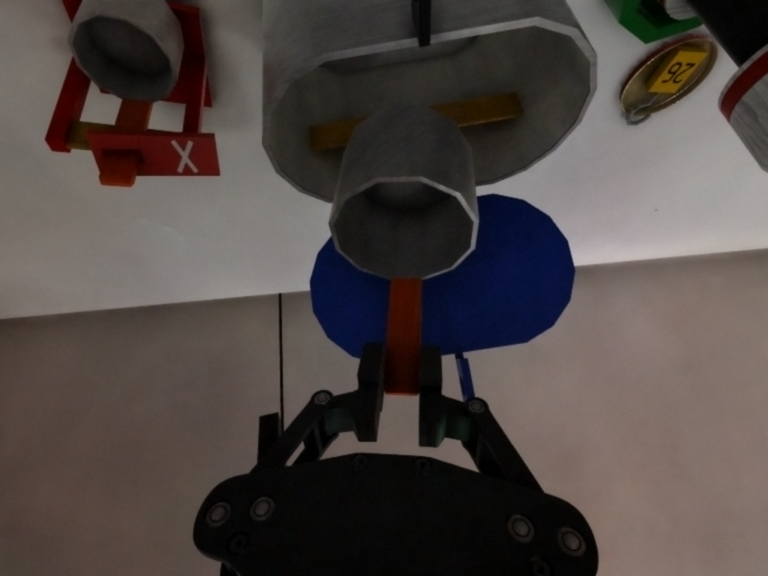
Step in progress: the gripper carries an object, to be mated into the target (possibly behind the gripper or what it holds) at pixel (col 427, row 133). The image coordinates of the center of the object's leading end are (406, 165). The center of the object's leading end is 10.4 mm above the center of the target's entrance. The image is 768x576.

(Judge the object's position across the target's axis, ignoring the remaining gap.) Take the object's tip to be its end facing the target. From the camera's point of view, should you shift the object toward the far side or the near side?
The near side
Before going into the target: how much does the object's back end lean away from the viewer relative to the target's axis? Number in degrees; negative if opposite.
-13
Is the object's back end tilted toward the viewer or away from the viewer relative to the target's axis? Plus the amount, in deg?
13 degrees toward
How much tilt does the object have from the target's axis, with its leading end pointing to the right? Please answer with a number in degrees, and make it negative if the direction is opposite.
+8
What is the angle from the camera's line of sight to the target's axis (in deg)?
45
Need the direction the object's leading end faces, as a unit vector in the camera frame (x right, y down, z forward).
[0.07, -0.81, 0.58]
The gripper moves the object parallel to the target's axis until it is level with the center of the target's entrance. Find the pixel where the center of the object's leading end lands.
(403, 148)
